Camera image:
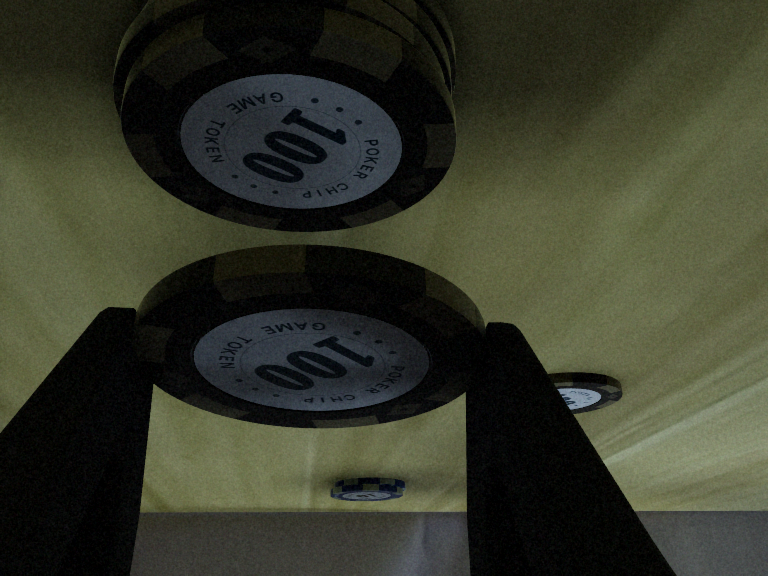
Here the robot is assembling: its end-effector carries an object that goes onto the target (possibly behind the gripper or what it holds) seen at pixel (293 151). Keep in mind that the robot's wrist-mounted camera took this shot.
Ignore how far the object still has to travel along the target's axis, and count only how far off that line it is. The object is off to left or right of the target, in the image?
Right

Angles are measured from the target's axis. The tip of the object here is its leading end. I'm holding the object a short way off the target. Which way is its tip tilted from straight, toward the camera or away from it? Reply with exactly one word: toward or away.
away

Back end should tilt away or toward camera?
away

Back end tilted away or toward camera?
toward

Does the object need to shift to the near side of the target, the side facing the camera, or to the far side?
near

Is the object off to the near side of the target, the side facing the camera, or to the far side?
far

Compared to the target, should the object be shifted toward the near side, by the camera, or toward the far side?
Toward the near side, 6.3 mm.
